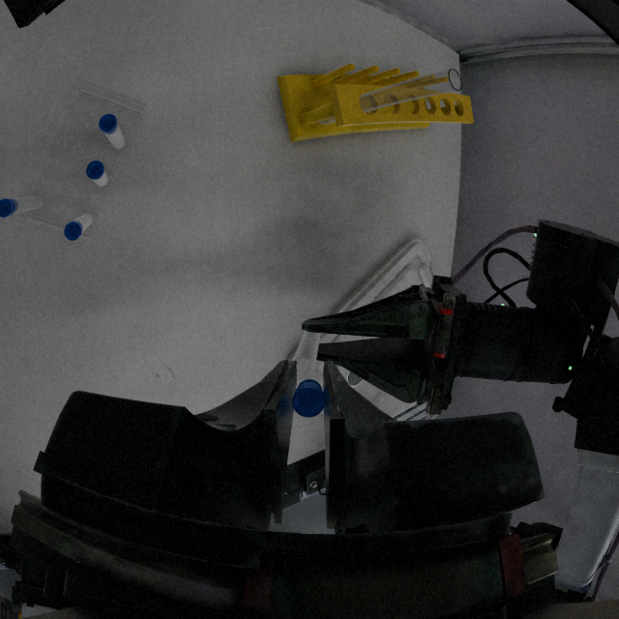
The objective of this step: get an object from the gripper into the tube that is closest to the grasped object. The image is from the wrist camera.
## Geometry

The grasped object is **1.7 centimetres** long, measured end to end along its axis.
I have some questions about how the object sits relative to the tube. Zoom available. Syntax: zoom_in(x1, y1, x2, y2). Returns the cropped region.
zoom_in(260, 340, 360, 440)
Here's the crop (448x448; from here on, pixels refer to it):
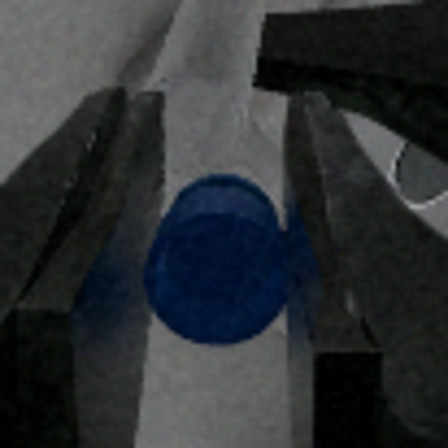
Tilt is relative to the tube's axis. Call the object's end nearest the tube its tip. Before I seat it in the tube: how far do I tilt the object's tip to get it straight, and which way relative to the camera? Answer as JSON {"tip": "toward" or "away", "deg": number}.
{"tip": "toward", "deg": 8}
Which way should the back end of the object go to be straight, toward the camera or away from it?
Away from the camera, by 8°.
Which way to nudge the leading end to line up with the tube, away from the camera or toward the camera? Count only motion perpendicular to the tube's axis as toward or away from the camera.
Toward
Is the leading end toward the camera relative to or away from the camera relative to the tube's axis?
Away
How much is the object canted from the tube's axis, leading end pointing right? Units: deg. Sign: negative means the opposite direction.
-1
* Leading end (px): [223, 221]
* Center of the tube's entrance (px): [189, 127]
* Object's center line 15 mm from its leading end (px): [217, 274]
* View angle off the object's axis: 19°
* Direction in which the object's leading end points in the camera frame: [0.04, -0.06, 1.00]
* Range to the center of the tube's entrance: 15.3 cm
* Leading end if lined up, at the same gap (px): [173, 186]
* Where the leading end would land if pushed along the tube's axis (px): [234, 159]
